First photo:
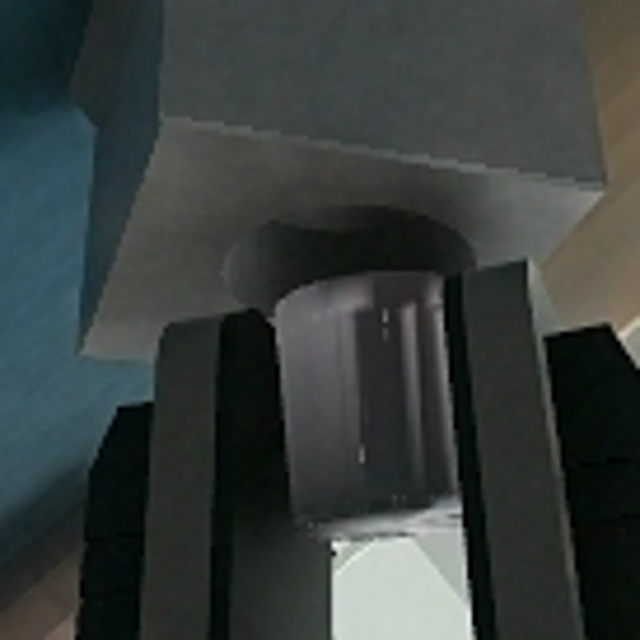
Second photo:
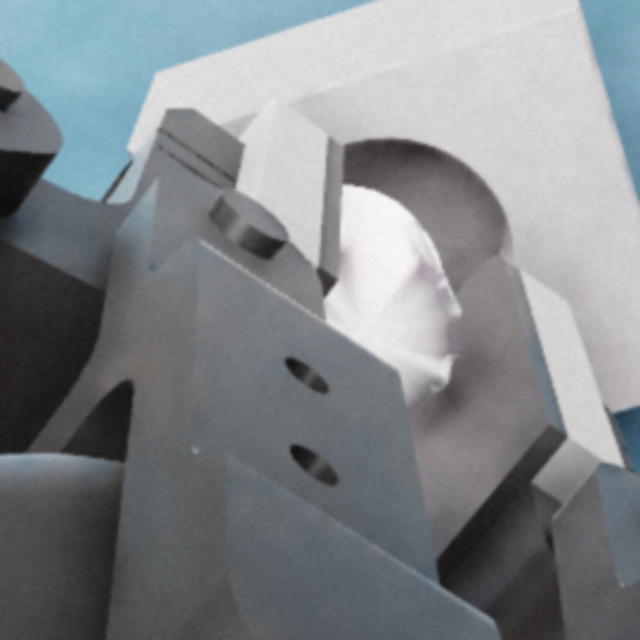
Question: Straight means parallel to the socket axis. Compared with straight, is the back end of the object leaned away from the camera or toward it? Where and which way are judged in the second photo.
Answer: Toward the camera

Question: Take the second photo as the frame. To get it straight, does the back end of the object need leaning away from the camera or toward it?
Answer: Away from the camera

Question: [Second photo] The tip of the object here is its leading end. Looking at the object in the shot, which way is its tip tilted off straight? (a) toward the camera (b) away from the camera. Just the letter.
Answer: b

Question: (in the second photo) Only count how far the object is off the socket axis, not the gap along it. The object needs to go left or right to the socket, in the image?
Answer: Right

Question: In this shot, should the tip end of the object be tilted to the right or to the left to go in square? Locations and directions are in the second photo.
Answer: It should be tilted to the right.

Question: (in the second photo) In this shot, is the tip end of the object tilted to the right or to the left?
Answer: It's tilted to the left.
